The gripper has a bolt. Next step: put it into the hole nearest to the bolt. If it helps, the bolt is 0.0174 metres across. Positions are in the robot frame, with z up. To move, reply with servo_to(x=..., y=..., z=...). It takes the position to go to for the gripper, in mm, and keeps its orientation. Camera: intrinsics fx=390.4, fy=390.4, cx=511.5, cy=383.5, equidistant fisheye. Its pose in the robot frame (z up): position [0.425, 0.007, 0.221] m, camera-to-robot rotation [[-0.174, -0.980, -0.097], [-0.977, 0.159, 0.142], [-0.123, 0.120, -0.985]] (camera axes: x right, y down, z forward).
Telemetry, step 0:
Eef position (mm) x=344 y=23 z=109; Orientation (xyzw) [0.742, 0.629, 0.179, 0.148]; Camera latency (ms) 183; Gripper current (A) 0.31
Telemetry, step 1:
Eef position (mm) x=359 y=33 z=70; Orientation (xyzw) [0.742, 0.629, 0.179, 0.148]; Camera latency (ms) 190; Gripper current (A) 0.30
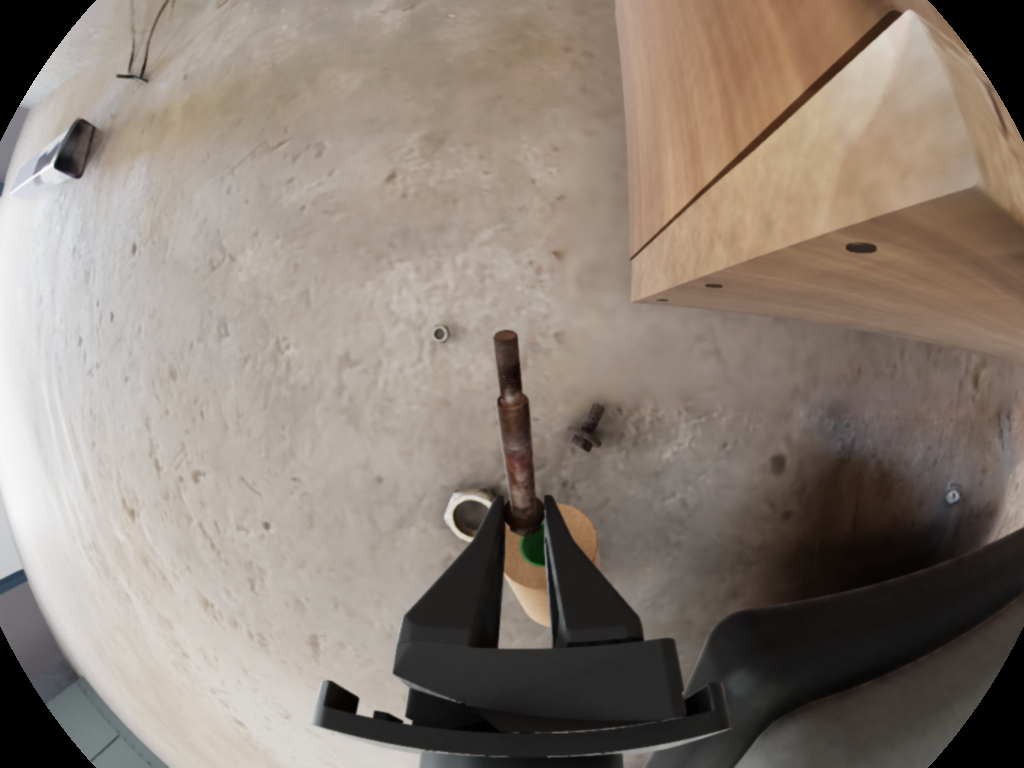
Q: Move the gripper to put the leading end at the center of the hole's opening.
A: servo_to(x=342, y=27, z=59)
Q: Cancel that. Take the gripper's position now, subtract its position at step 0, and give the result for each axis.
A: x=15 y=10 z=-39
